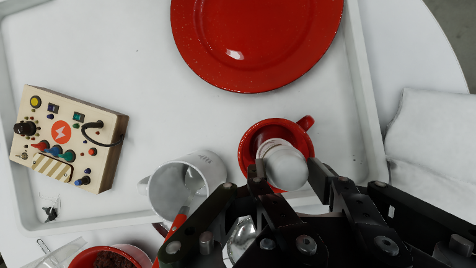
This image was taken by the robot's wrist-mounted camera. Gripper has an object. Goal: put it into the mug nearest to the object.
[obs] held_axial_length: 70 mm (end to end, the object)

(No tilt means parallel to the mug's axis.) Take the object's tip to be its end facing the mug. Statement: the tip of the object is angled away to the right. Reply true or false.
false
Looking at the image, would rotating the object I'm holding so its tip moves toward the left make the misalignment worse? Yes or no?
Yes
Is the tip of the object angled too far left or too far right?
Too far left
